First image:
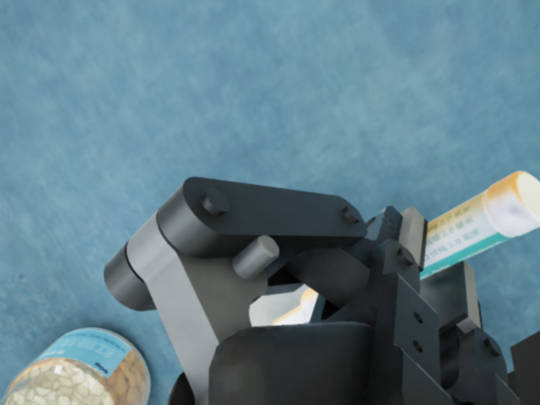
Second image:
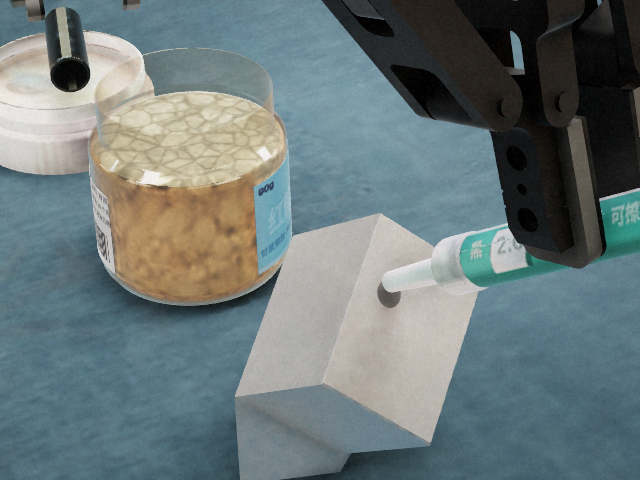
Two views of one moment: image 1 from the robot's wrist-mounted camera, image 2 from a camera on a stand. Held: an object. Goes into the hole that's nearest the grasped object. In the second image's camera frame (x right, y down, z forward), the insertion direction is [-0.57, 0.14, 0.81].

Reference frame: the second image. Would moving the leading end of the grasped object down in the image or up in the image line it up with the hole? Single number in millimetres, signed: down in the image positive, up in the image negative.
3.1
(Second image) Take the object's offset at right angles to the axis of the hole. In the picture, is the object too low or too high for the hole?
It's too high in the picture.
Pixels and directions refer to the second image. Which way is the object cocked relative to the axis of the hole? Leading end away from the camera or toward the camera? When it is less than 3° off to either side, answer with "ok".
ok
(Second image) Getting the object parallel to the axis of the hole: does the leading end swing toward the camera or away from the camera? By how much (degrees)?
toward, 2°
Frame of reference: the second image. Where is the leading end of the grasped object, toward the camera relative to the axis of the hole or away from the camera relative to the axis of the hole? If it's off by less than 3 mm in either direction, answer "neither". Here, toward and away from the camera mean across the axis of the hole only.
neither
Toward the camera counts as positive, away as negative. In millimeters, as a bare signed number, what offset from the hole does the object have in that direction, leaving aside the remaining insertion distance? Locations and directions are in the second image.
-0.7
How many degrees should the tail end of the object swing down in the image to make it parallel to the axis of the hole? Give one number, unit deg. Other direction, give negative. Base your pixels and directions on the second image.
1
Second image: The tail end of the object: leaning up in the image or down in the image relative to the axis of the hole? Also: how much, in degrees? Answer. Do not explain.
up, 1°
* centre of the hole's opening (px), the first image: [281, 325]
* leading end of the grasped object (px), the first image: [277, 327]
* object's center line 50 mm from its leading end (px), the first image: [347, 291]
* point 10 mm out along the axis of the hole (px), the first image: [293, 318]
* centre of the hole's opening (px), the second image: [389, 293]
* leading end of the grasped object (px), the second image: [390, 281]
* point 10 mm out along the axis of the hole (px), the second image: [410, 289]
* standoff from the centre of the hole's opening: 0.8 mm
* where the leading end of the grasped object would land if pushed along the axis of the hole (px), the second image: [388, 282]
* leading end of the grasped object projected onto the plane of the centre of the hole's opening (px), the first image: [276, 327]
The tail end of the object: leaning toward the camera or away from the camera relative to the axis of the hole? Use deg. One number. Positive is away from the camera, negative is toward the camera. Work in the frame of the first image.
-1
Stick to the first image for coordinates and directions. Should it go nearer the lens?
No
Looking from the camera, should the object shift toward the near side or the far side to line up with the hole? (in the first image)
Far side
